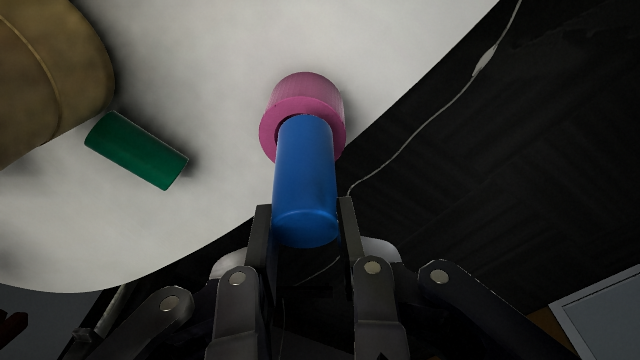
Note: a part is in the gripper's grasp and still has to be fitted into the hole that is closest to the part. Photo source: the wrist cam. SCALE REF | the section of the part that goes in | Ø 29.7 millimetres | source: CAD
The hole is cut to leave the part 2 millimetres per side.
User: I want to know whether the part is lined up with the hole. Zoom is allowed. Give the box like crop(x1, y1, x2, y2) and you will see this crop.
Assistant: crop(200, 30, 440, 270)
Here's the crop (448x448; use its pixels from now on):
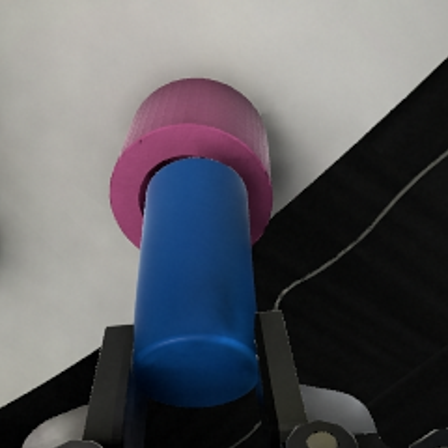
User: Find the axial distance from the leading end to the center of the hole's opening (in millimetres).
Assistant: 14
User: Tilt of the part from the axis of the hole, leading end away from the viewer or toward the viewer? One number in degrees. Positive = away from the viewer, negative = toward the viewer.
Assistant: -10
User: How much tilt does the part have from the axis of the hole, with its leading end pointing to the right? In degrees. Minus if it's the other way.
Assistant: -5
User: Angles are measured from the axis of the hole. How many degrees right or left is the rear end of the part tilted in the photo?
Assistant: 5° right.
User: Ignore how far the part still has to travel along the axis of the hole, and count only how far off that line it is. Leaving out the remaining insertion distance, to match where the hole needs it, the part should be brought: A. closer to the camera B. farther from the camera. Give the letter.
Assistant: B
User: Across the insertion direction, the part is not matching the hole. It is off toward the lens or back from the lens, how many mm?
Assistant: Toward the lens, 10 mm.
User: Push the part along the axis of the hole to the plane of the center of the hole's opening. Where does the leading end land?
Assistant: [199, 175]
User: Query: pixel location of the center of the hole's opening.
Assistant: [191, 202]
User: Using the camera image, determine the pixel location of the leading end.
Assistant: [196, 196]
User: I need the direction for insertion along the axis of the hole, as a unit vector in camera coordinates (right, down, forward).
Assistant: [0.02, -0.61, 0.79]
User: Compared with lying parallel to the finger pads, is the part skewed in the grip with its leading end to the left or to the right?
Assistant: right
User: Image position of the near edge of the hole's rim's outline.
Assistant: [196, 154]
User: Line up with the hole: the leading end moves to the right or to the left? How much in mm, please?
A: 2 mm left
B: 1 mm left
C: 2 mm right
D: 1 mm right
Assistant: A
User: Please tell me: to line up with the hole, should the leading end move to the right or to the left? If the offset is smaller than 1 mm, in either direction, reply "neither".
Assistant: left
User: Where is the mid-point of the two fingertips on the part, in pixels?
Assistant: [197, 351]
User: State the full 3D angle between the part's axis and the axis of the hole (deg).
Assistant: 11
